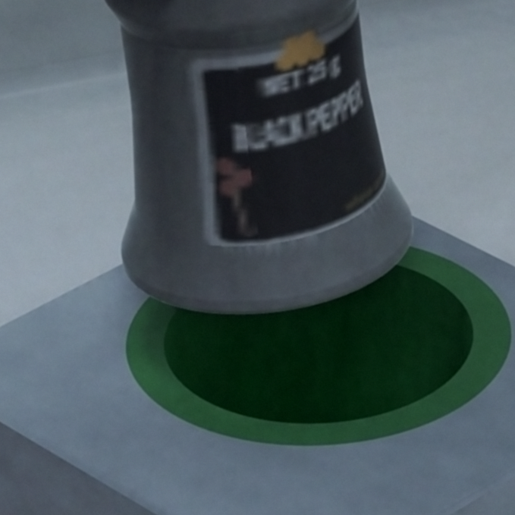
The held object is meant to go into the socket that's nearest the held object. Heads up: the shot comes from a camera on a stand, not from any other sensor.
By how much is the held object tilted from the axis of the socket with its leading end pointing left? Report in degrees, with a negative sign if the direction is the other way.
-4
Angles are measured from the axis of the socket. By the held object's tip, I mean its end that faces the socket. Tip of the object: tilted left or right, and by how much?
Right by 4°
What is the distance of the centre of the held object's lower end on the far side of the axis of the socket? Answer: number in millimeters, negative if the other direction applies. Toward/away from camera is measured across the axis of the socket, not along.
2.6
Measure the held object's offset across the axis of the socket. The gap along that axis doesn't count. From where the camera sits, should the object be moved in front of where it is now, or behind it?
in front
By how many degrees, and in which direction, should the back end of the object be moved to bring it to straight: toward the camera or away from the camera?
5°, toward the camera
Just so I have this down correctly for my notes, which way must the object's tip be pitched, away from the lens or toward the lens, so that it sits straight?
Away
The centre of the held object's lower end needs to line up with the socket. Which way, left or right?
Right
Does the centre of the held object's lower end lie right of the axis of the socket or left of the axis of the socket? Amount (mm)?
Left, 6.9 mm
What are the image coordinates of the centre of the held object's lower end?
[268, 247]
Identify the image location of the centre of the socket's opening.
[318, 336]
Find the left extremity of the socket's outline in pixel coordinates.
[163, 344]
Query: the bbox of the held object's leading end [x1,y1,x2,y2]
[122, 182, 414, 316]
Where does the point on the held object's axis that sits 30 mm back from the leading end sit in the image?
[245, 66]
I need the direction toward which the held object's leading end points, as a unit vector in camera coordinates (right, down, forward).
[0.10, 0.86, 0.50]
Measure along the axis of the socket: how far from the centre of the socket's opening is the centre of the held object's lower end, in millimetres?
14.8 mm
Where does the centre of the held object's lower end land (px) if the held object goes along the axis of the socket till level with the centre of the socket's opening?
[272, 330]
